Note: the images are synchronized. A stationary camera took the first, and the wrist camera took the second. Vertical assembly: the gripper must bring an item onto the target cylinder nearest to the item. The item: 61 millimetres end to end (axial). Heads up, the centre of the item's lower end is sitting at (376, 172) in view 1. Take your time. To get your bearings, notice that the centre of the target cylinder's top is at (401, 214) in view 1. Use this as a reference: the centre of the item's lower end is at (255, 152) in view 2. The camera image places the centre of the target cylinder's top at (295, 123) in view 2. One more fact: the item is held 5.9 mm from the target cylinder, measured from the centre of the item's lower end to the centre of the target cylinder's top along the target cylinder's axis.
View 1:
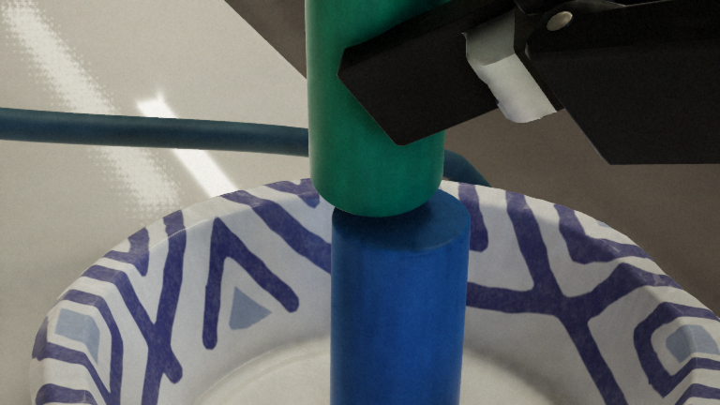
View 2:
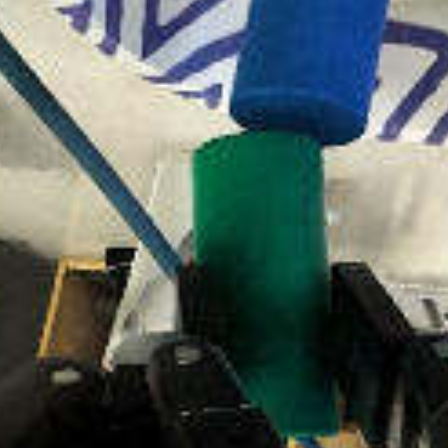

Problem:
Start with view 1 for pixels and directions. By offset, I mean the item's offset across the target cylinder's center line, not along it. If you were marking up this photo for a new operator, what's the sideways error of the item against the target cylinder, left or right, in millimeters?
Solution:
Left, 5 mm

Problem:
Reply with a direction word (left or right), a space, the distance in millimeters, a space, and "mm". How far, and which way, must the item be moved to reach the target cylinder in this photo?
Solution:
right 5 mm

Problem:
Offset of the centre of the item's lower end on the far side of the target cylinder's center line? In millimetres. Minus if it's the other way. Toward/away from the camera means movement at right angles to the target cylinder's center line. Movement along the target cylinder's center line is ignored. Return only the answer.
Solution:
7

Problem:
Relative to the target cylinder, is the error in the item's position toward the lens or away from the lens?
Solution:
Away from the lens

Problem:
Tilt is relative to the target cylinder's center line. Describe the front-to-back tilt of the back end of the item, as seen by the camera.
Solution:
Leaning toward the camera

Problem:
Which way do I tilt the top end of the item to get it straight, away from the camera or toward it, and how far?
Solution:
Away from the camera, 14 degrees
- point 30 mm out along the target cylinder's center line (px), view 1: (404, 85)
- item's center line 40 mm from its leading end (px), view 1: (378, 22)
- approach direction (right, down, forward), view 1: [-0.01, 0.86, 0.51]
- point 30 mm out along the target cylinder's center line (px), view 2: (268, 259)
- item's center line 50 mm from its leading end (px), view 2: (266, 384)
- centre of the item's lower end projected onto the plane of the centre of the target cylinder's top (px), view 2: (260, 127)
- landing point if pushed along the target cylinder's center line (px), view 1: (375, 196)
